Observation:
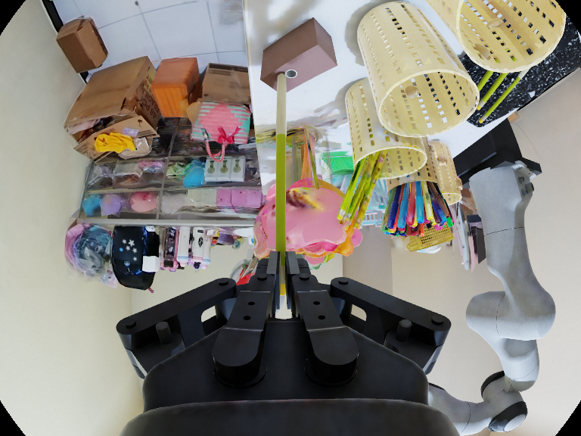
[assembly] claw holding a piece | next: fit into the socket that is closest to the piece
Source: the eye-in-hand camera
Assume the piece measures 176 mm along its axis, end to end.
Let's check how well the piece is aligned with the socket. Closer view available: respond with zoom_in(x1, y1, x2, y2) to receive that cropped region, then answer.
zoom_in(230, 40, 330, 140)
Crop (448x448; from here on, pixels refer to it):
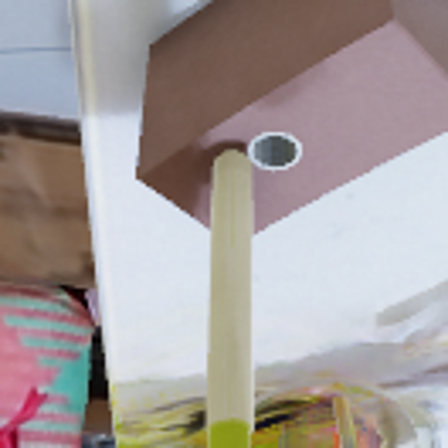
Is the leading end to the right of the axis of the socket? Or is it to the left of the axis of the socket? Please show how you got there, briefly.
Leading end at [232, 158], socket at [275, 151]
Gap along the axis ≈ 2.8 mm
Pushed straight in, it lands at [233, 149]
Its miss has a component of 41.9 px left
Scale that way ≈ 5.15 px/mm
Offset = 41.9 / 5.15 = 8.1 mm
Final answer: Left
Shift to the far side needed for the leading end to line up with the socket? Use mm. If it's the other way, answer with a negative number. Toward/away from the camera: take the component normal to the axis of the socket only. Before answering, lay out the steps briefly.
Leading end at [232, 158], socket at [275, 151]
Gap along the axis ≈ 2.8 mm
Pushed straight in, it lands at [233, 149]
Its miss has a component of 1.5 px to the near side
Scale that way ≈ 3.61 px/mm
Offset = 1.5 / 3.61 = 0.4 mm
Final answer: 0.4
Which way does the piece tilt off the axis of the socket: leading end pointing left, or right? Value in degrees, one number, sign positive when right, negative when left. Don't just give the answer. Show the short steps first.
Leading end at [232, 158]
50 mm back along its center line: [230, 365]
If it were straight, that would be at [228, 354]
The difference has a component of 0.8 px right
At about 5.91 px/mm, that's 0.8 / 5.91 = 0.1 mm
Its back end leans asin(0.1 / 50) = 0° that way
Final answer: 0
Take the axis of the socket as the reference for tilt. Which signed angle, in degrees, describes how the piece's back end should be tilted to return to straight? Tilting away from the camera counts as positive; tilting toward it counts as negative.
-4°
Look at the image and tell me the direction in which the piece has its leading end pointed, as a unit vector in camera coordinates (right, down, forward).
[-0.01, -0.99, 0.17]
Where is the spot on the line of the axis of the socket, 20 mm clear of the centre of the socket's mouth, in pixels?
[275, 220]
